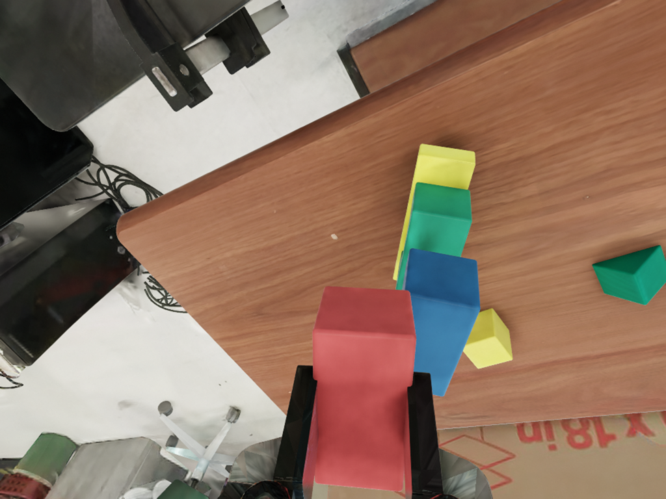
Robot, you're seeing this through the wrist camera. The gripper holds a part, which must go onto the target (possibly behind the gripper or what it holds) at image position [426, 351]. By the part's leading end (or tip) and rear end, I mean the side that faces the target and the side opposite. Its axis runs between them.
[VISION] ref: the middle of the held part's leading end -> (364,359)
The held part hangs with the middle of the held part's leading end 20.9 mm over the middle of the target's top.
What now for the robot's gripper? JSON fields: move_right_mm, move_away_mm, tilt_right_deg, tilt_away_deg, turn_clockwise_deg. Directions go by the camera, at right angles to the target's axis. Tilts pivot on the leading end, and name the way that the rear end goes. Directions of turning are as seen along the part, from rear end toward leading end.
{"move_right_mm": 23.3, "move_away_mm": 15.3, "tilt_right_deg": -6, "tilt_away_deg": 17, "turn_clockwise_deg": 6}

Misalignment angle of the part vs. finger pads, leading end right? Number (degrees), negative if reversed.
0

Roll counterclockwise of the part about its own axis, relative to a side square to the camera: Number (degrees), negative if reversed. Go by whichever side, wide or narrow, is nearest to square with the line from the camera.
1

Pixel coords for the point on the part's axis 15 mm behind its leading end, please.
(362,386)

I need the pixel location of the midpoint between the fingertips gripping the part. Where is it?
(362,386)

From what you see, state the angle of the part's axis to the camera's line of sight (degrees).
36 deg

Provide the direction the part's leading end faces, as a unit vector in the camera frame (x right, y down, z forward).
[0.11, -0.37, 0.92]

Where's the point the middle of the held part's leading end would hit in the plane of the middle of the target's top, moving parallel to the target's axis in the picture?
(372,318)

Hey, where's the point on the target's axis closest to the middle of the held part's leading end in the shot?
(423,394)
